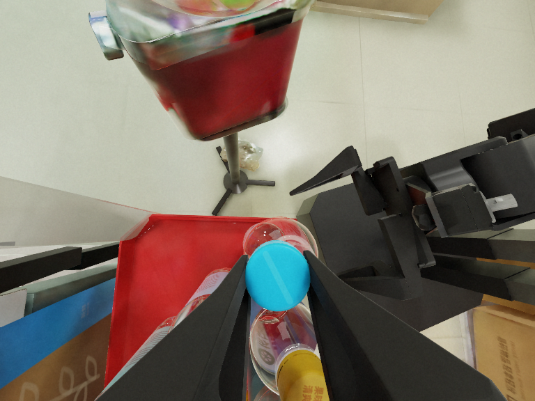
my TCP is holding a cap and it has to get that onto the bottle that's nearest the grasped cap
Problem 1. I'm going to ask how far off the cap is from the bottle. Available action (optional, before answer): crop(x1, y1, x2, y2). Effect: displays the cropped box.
crop(210, 200, 350, 340)
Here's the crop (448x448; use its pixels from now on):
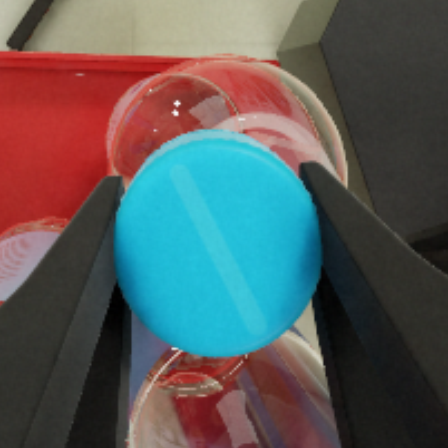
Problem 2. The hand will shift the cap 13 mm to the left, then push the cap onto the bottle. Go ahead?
Not yet. That move goes the wrong way. Swing the cap's back end 8° to the right, pivoting on its leading end. Shift the cap 13 mm to the right. Then push it straight on.
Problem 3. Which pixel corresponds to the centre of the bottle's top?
(283, 206)
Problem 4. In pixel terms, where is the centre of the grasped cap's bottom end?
(213, 220)
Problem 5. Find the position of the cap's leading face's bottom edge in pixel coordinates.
(214, 316)
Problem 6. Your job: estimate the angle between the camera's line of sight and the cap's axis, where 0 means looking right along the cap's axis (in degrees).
10
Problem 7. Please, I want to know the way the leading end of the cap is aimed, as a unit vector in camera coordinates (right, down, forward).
[0.02, 0.14, 0.99]
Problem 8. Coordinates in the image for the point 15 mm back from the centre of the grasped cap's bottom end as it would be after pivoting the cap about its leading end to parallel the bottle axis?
(230, 239)
